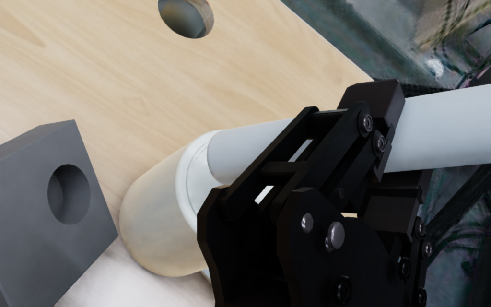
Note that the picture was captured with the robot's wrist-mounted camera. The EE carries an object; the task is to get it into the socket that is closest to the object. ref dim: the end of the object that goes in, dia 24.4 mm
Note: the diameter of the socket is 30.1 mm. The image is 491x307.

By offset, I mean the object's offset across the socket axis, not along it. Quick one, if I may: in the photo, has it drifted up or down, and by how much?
Up, 8.8 mm
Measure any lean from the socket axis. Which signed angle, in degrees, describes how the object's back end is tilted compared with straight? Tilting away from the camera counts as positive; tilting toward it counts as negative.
-17°
